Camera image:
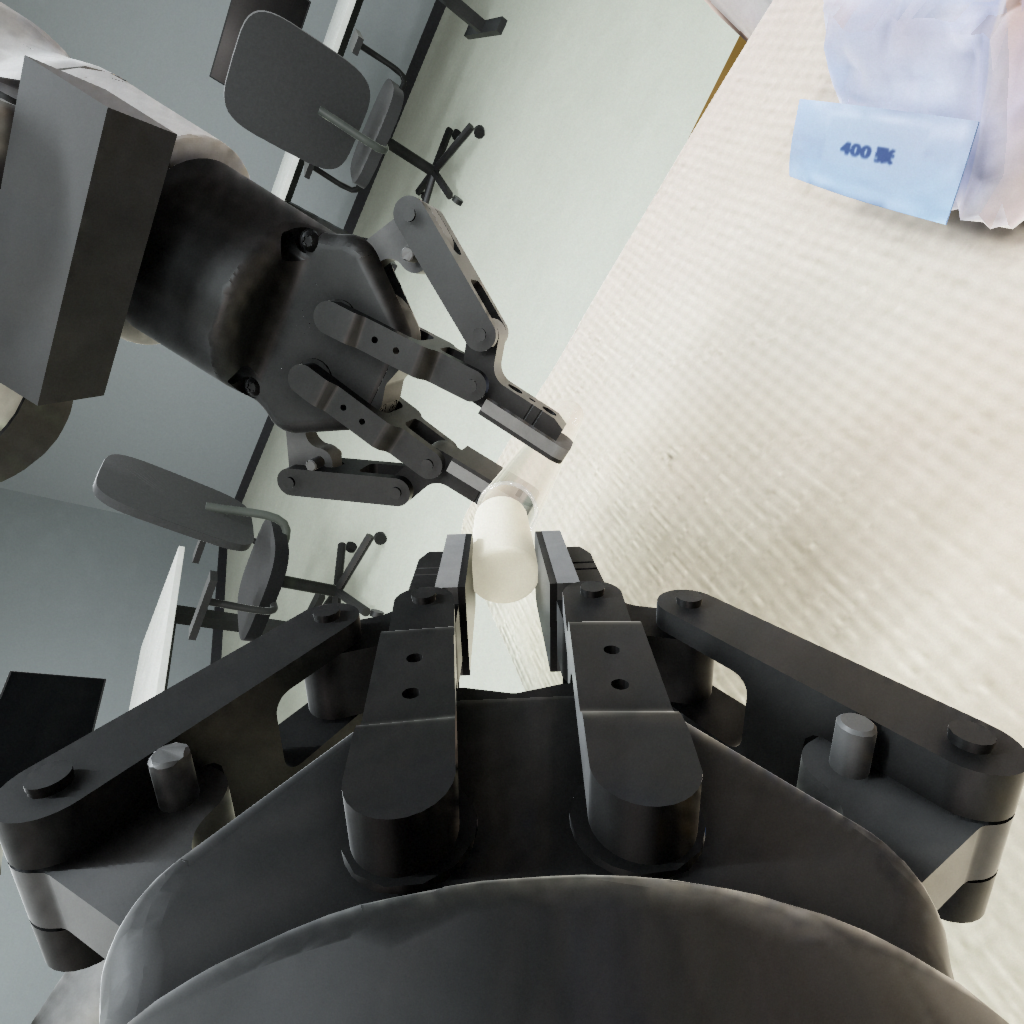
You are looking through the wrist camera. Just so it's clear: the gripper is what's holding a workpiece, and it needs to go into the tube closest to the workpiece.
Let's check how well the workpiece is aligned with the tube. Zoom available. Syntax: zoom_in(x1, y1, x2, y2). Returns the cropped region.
zoom_in(430, 450, 590, 610)
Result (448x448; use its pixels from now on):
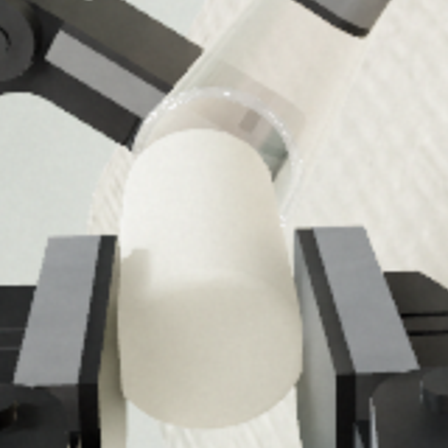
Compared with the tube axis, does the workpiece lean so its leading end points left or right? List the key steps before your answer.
Leading end at (198, 187)
30 mm back along its center line: (207, 358)
If it were straight, that would be at (131, 290)
The difference has a component of 70.8 px right
At about 10.33 px/mm, that's 70.8 / 10.33 = 6.9 mm
Its rear end leans asin(6.9 / 30) = 13° that way, so its leading end points left
Answer: Left
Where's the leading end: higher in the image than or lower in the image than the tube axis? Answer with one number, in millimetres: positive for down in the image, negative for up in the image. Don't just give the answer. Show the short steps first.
Leading end at (198, 187), tube at (215, 173)
Gap along the axis ≈ 7.0 mm
Pushed straight in, it lands at (211, 168)
Its miss has a component of 4.9 px up in the image
Scale that way ≈ 8.26 px/mm
Offset = 4.9 / 8.26 = 0.6 mm
Answer: -0.6
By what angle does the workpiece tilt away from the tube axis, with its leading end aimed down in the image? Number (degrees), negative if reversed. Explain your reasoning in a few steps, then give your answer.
Leading end at (198, 187)
30 mm back along its center line: (207, 358)
If it were straight, that would be at (131, 290)
The difference has a component of 69.3 px down in the image
At about 9.71 px/mm, that's 69.3 / 9.71 = 7.1 mm
Its rear end leans asin(7.1 / 30) = 14° that way, so its leading end points up in the image
Answer: -14
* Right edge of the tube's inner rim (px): (292, 178)
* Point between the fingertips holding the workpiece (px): (211, 351)
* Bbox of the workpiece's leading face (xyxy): [125, 124, 272, 248]
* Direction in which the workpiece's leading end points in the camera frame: [-0.04, -0.53, 0.84]
